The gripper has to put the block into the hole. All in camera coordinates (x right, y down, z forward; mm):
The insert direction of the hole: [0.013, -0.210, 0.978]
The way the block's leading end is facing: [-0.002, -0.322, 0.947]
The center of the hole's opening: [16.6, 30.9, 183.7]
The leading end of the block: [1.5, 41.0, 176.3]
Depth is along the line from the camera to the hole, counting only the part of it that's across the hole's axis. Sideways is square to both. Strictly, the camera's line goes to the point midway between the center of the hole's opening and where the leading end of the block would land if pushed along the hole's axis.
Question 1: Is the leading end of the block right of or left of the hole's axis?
left

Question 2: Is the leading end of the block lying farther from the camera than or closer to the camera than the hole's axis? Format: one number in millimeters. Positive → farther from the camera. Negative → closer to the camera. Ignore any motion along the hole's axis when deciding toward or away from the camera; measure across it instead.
7.0

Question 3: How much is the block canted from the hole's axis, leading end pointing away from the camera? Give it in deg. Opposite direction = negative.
-7

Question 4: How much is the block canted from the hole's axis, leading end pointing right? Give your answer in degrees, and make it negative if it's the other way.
0
